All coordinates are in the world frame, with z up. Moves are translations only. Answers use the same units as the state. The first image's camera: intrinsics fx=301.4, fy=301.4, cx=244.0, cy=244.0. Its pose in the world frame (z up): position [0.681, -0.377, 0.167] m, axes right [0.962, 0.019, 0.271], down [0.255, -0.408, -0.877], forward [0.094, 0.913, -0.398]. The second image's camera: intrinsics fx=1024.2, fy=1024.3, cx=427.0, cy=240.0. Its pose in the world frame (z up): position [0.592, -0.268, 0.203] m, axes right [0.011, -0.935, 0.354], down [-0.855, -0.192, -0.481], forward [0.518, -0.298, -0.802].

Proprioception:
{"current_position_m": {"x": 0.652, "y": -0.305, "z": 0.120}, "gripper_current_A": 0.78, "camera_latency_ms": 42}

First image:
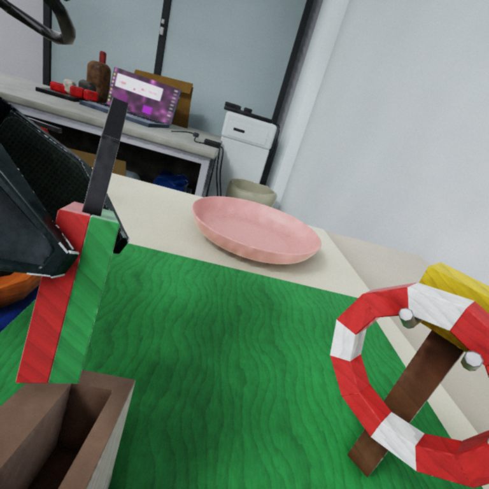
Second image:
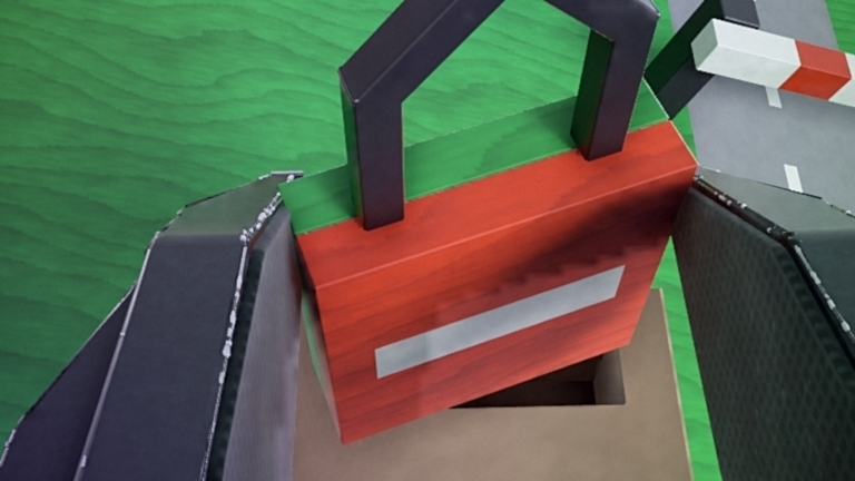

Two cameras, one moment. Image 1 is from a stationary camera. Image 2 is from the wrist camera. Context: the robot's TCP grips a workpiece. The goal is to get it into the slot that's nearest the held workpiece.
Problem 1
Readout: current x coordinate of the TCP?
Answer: 0.652

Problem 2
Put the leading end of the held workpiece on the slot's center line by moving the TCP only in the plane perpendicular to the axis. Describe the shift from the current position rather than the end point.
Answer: {"x": 0.008, "y": -0.003, "z": 0.001}
